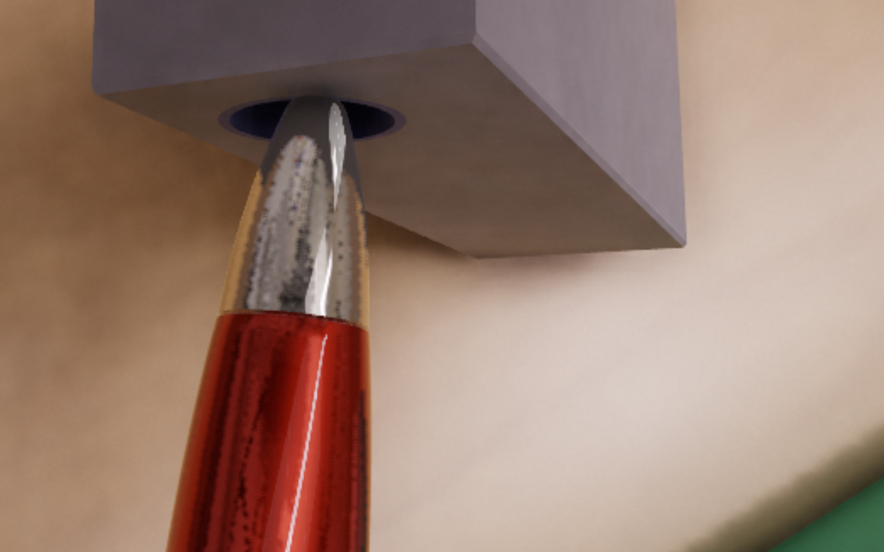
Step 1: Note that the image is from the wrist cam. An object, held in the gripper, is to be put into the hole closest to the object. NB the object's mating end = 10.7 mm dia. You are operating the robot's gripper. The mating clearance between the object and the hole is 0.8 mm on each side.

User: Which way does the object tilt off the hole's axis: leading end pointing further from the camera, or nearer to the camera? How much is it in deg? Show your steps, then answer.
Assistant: If it were straight, the object would be seen about 74° from end-on
It's seen about 72° from end-on
Its tail end leans 74 - 72 = 2° nearer to the camera, so its leading end points further from the camera
Answer: further, 2 deg

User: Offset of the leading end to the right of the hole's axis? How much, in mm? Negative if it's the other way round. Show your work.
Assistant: Leading end at x=317, y=102, hole at x=312, y=122
Gap along the axis ≈ 0.5 mm
Pushed straight in, it lands at x=317, y=94
Its miss has a component of 5.4 px to the right
Scale that way ≈ 14.13 px/mm
Offset = 5.4 / 14.13 = 0.4 mm
Answer: 0.4

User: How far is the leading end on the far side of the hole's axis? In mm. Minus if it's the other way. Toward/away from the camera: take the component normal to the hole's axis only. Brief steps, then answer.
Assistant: Leading end at x=317, y=102, hole at x=312, y=122
Gap along the axis ≈ 0.5 mm
Pushed straight in, it lands at x=317, y=94
Its miss has a component of 27.4 px nearer to the camera
Scale that way ≈ 3.76 px/mm
Offset = 27.4 / 3.76 = 7.3 mm
Answer: -7.3

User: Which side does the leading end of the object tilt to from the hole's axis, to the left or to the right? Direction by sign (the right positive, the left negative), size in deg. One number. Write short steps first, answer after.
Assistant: Leading end at x=317, y=102
20 mm back along its center line: x=287, y=399
If it were straight, that would be at x=315, y=401
The difference has a component of 28.7 px to the left
At about 15.51 px/mm, that's 28.7 / 15.51 = 1.9 mm
Its tail end leans asin(1.9 / 20) = 5° that way, so its leading end points to the right
Answer: 5
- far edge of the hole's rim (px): x=312, y=142
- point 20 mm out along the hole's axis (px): x=310, y=396
